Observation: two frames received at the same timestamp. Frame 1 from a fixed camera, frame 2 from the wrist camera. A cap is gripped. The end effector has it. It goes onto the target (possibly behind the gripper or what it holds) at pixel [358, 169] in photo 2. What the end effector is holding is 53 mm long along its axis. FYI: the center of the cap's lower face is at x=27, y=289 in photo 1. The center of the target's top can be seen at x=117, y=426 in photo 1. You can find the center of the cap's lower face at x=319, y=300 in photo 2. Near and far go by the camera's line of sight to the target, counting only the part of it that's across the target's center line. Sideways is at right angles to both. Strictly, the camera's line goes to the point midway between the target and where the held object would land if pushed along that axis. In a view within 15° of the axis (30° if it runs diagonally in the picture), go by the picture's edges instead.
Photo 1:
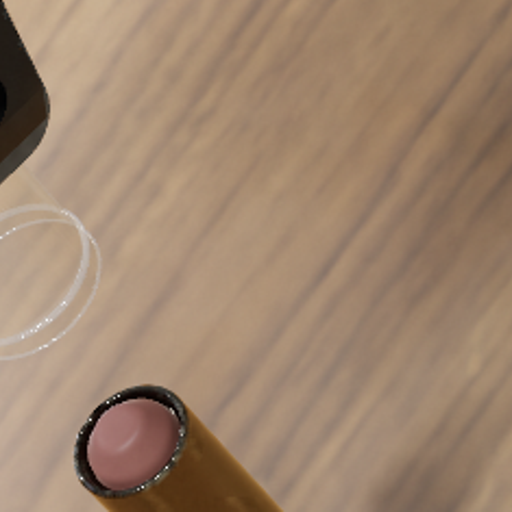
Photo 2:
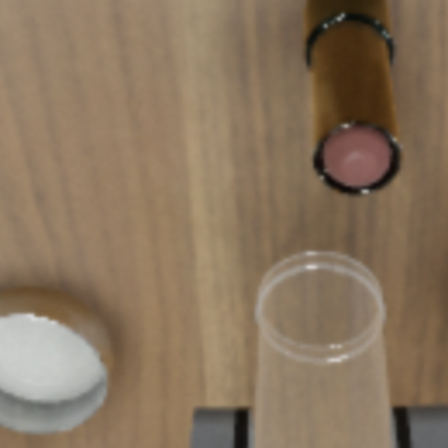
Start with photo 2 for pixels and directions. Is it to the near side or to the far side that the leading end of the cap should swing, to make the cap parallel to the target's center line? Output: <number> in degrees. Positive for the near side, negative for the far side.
-1

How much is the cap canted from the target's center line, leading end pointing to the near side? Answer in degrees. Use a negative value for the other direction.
1

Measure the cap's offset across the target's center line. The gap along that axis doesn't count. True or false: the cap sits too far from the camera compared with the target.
True

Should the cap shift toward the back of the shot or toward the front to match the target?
Toward the front

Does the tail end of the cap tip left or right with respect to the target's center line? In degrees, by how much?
0°
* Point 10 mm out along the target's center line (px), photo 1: x=75, y=382
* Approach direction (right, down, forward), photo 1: [0.41, 0.57, 0.71]
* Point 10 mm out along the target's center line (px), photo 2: x=360, y=203
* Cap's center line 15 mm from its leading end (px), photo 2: x=321, y=374
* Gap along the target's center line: 32.1 mm
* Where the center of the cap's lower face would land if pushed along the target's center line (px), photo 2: x=317, y=177
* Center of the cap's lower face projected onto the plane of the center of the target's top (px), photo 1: x=164, y=435

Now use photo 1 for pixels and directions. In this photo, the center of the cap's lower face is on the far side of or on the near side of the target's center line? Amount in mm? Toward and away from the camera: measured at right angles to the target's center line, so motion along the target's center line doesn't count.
6.2 mm to the near side

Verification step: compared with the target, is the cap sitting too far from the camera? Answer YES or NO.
NO
